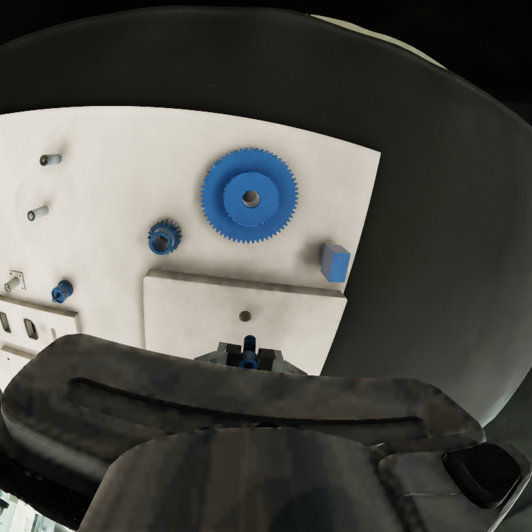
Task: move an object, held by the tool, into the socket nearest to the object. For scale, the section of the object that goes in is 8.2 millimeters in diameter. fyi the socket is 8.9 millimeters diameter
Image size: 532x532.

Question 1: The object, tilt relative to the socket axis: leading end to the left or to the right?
Right

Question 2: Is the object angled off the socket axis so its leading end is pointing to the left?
No

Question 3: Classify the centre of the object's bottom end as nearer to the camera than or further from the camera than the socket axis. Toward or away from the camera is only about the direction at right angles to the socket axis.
Further

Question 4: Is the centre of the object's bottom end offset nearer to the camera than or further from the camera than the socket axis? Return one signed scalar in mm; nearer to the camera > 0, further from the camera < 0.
-11.2

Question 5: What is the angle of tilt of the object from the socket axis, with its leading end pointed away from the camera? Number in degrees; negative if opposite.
1

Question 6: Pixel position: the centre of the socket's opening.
[245, 316]

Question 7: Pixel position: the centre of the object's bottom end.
[250, 339]

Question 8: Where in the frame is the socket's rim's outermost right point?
[251, 315]

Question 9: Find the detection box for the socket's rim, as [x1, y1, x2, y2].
[239, 311, 251, 321]

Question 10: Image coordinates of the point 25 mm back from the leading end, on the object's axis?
[248, 362]

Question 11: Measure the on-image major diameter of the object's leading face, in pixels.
12 px

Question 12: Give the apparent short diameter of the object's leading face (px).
9 px

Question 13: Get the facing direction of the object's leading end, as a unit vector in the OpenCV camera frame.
[0.00, -0.37, 0.93]

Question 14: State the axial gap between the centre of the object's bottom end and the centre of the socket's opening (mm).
12.9 mm

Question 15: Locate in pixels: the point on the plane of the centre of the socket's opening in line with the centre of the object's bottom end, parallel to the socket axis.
[248, 328]
